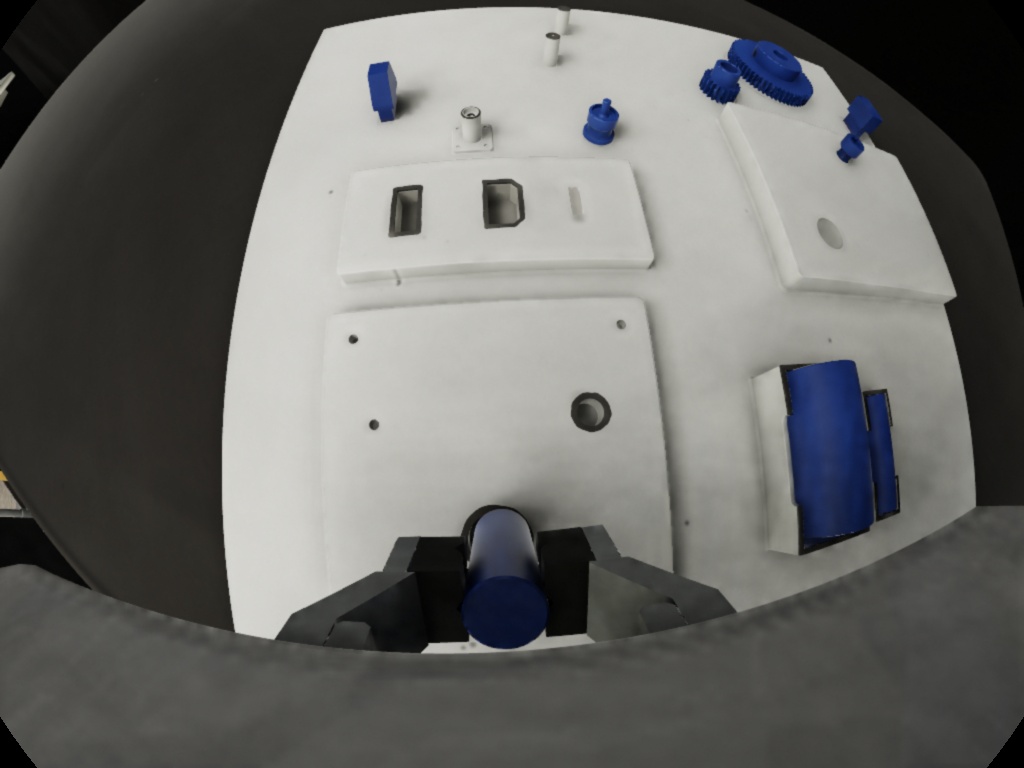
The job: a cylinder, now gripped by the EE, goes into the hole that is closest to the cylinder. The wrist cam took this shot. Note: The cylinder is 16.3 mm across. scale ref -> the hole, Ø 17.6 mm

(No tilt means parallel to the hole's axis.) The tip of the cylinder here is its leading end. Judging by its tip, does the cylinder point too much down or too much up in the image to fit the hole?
up
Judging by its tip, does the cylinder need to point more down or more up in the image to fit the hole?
down
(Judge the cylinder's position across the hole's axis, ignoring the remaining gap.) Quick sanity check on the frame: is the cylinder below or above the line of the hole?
Above
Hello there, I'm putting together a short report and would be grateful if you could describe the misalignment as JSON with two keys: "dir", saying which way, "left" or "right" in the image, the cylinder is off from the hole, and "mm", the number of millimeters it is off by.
{"dir": "right", "mm": 1.4}
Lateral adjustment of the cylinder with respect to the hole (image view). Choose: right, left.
Left
